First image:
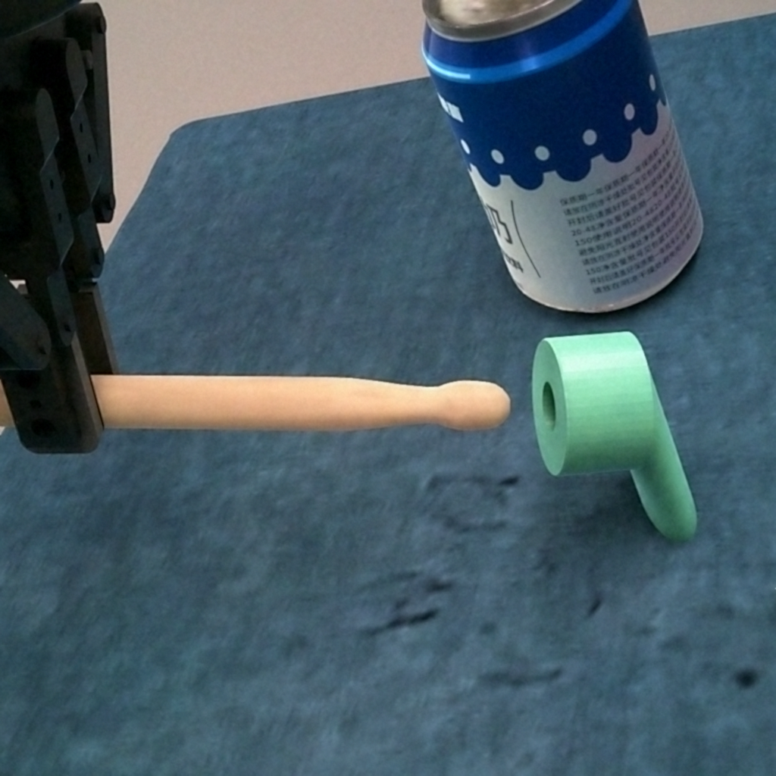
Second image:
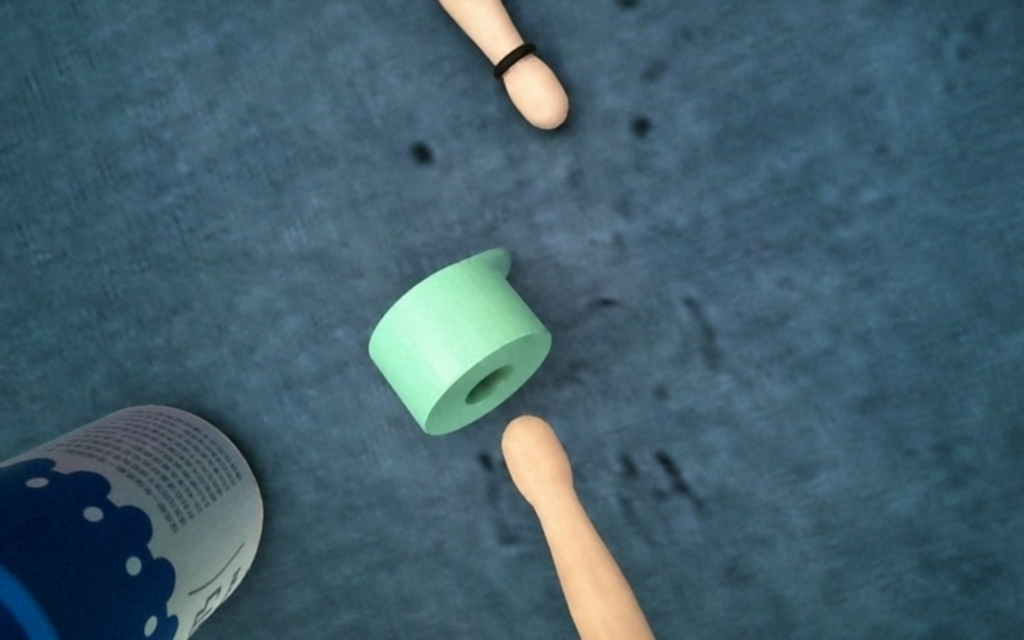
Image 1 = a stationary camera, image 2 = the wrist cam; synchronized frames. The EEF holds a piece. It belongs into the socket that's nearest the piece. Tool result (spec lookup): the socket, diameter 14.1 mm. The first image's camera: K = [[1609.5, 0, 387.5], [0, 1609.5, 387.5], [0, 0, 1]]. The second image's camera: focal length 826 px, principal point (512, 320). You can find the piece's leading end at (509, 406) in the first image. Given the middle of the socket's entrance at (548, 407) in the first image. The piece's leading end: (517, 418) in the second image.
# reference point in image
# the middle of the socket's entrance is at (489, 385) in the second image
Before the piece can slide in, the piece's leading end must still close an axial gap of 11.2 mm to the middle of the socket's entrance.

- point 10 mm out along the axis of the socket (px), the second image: (515, 417)
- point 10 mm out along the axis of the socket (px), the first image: (512, 410)
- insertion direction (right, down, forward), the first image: [0.99, -0.08, 0.14]
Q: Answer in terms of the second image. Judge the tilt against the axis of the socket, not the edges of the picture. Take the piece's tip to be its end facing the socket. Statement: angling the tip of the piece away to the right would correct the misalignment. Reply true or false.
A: false
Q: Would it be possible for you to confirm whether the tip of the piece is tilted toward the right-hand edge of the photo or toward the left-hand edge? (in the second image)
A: It is tilted toward the right-hand edge.
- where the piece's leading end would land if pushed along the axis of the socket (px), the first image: (550, 402)
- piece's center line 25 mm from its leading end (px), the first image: (416, 404)
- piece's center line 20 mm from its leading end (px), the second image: (554, 500)
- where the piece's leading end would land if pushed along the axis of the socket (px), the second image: (488, 381)
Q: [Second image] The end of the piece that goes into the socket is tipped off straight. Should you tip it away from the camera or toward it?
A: away
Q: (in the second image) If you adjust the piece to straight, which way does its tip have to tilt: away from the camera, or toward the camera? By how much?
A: Away from the camera, 9 degrees
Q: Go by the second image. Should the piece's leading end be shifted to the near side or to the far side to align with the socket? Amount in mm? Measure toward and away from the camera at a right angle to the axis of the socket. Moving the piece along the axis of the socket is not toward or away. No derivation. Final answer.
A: 2.7 mm to the far side
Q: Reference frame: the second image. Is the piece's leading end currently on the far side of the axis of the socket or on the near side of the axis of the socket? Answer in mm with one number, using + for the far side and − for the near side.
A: -2.7
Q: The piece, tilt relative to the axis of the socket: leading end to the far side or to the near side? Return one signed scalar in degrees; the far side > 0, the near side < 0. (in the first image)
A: -15
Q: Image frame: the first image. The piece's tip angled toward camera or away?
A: toward
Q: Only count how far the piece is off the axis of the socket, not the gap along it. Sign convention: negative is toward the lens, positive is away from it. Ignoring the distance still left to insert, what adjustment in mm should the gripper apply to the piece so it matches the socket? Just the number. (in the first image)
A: 2.4
